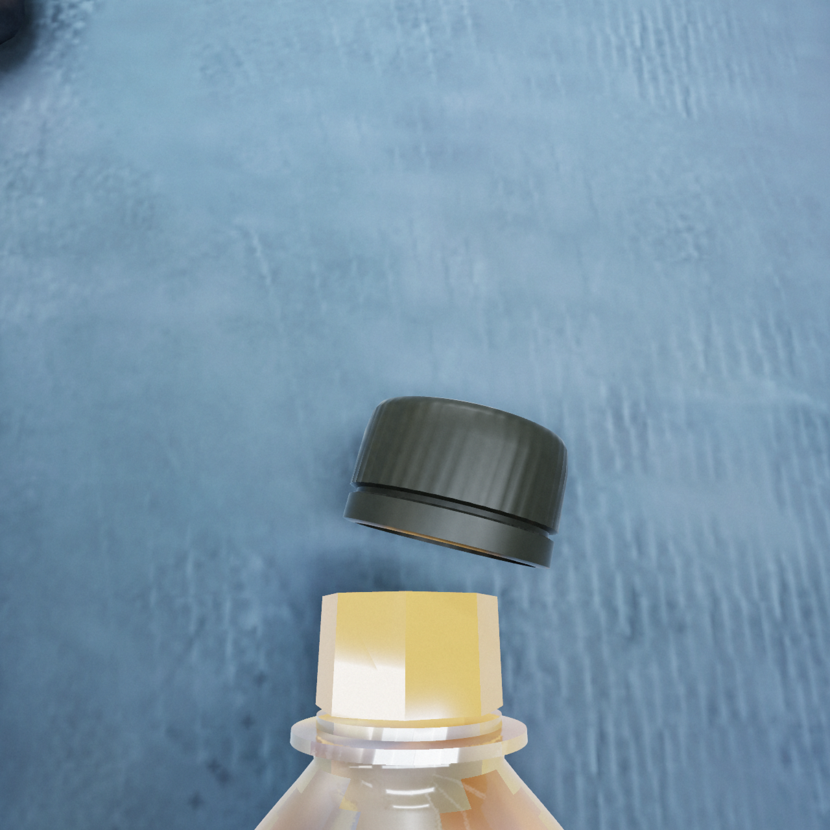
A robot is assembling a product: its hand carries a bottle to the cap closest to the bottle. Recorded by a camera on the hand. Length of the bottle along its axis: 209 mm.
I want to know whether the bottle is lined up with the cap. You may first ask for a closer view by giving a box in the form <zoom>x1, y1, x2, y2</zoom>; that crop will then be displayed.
<zoom>180, 320, 690, 830</zoom>
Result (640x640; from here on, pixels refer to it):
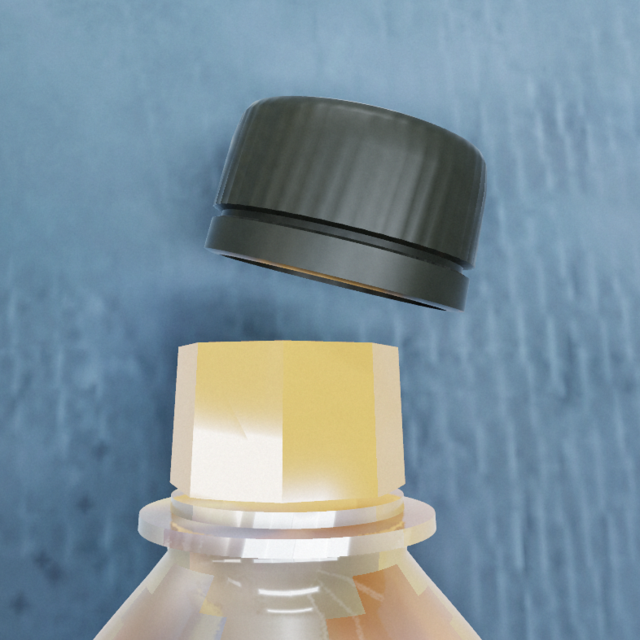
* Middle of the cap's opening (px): [330, 281]
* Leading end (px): [287, 346]
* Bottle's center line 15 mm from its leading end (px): [287, 501]
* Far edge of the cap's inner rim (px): [328, 283]
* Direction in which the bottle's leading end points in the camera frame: [0.00, -0.93, 0.37]
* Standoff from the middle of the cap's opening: 8 mm
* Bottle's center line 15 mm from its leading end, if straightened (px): [254, 492]
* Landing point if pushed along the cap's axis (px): [304, 275]

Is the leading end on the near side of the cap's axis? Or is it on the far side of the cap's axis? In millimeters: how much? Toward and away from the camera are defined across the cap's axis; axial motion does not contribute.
Can't tell exactly from this view: somewhere between 11 mm to the near side and 4 mm to the far side. A closer look or another angle would help.

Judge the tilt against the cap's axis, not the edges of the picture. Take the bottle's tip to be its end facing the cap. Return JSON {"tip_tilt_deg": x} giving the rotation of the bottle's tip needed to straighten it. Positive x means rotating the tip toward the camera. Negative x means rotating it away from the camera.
{"tip_tilt_deg": 7.1}

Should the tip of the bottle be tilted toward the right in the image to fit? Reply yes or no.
yes
